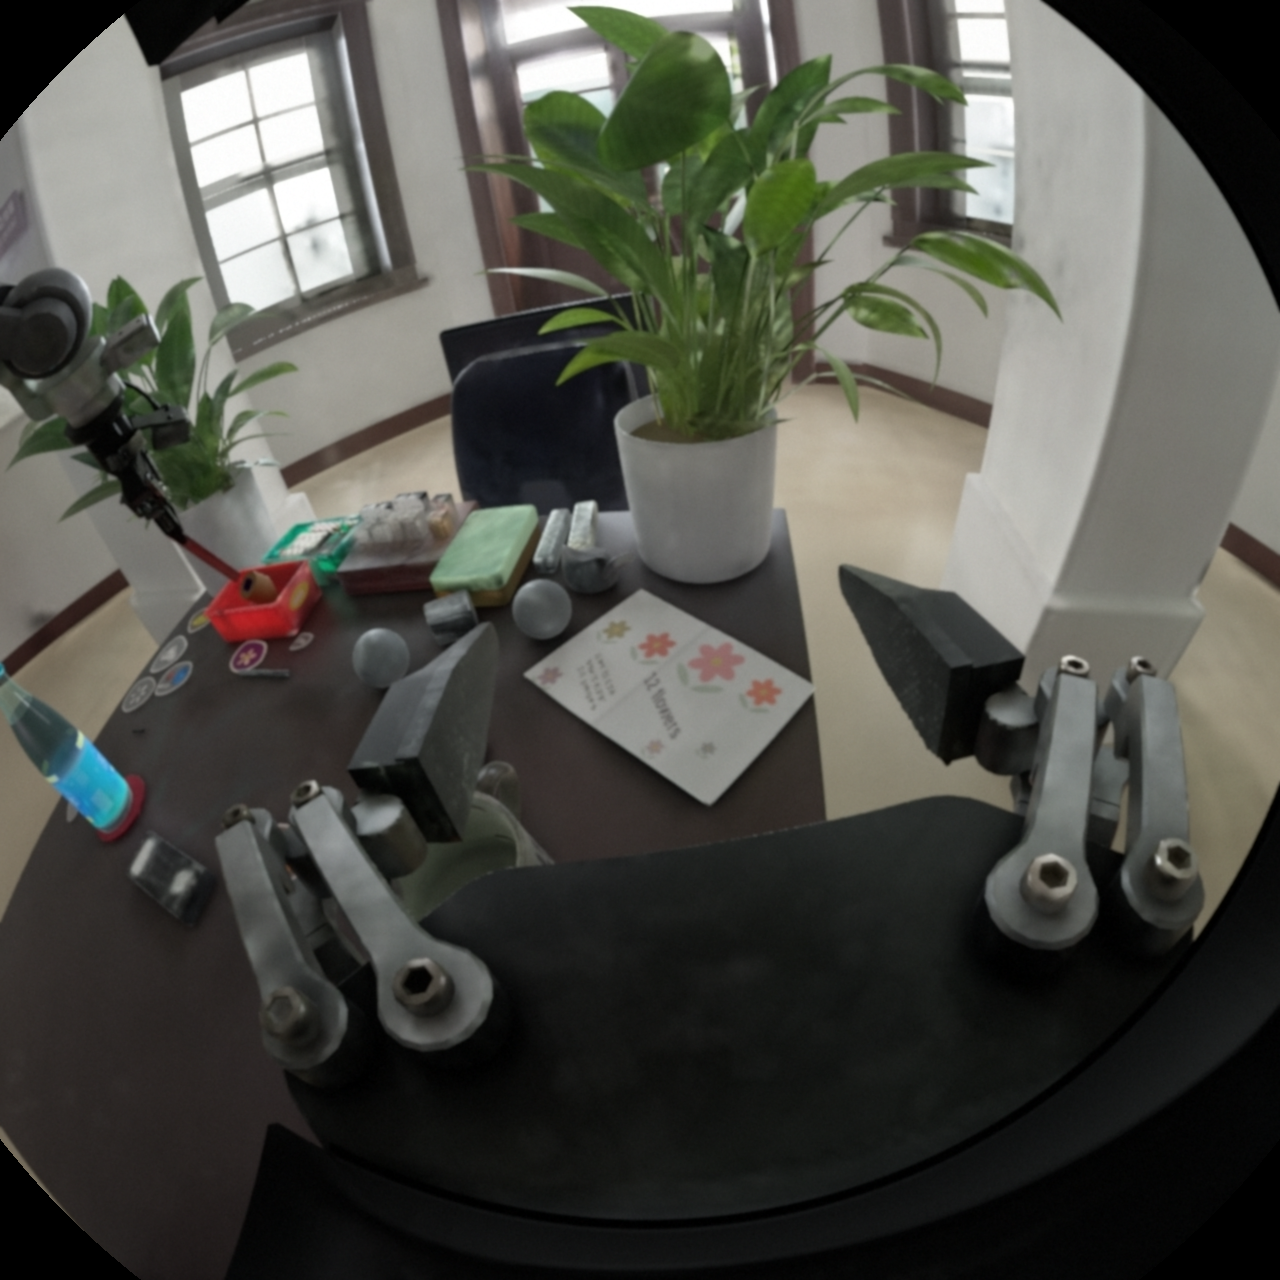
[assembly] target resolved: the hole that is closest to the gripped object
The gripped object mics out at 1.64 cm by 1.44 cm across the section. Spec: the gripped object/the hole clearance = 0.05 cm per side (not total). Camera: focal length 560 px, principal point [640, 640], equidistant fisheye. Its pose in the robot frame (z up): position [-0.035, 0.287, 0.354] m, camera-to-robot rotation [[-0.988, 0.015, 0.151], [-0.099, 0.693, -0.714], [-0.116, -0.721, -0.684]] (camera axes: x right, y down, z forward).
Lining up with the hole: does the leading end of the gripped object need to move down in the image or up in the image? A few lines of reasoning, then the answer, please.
Leading end at [236, 576], hole at [247, 584]
Gap along the axis ≈ 19.9 mm
Pushed straight in, it lands at [247, 581]
Its miss has a component of 3.1 px up in the image
Scale that way ≈ 0.78 px/mm
Offset = 3.1 / 0.78 = 4.0 mm
Answer: down

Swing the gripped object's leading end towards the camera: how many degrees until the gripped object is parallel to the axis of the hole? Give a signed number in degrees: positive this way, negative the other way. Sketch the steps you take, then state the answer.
If it were straight, the gripped object would be seen about 60° from end-on
It's seen about 52° from end-on
Its rear end leans 60 - 52 = 8° towards the camera, so its leading end points away from the camera
Answer: 8

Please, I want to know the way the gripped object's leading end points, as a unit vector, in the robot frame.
[0.06, -0.45, -0.89]

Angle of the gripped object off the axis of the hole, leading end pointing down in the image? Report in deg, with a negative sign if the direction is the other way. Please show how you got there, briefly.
Leading end at [236, 576]
50 mm back along its center line: [210, 559]
If it were straight, that would be at [205, 564]
The difference has a component of 6.4 px up in the image
At about 0.84 px/mm, that's 6.4 / 0.84 = 7.6 mm
Its rear end leans asin(7.6 / 50) = 9° that way, so its leading end points down in the image
Answer: 9

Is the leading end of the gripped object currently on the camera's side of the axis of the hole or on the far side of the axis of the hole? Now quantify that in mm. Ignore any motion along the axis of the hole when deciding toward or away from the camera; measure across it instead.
Hard to tell from this view: somewhere between 2.0 mm to the camera's side and 9.0 mm to the far side. A closer look or another angle would help.

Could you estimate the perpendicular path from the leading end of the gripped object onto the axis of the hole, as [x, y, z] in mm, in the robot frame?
[-2.4, 4.3, -2.5]

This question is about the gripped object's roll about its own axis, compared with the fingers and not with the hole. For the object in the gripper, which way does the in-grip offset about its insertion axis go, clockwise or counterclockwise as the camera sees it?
counterclockwise

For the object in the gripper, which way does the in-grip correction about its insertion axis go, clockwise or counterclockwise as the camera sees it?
clockwise

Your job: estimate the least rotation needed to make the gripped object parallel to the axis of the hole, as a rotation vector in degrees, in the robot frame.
[-6, 9, -5]
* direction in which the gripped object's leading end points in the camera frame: [0.09, 0.33, 0.94]
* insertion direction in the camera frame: [0.26, 0.22, 0.94]
